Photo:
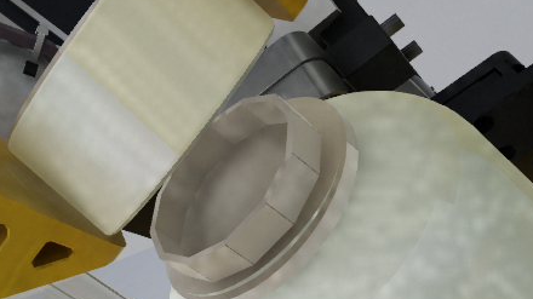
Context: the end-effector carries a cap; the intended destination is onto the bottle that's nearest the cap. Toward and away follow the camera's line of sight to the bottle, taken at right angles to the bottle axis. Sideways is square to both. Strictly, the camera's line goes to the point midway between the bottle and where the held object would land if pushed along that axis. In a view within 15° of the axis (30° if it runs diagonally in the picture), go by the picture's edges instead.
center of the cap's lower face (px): [191, 135]
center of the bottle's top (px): [215, 178]
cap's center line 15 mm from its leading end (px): [120, 79]
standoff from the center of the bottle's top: 12.0 mm
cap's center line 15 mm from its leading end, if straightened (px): [122, 84]
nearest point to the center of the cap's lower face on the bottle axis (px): [167, 143]
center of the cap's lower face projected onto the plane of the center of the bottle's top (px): [241, 172]
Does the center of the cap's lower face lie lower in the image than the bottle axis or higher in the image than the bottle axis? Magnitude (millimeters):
3.5 mm higher
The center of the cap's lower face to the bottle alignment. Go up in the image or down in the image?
down
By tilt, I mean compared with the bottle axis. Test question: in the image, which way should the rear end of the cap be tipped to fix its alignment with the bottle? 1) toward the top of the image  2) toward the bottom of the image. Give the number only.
2
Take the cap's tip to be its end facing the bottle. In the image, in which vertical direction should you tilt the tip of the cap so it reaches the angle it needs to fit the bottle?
Up
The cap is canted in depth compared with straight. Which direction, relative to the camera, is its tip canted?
Toward the camera
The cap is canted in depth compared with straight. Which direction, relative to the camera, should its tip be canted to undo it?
Away from the camera
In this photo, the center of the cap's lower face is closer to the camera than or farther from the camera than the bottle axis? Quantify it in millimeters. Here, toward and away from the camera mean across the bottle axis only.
6.0 mm closer
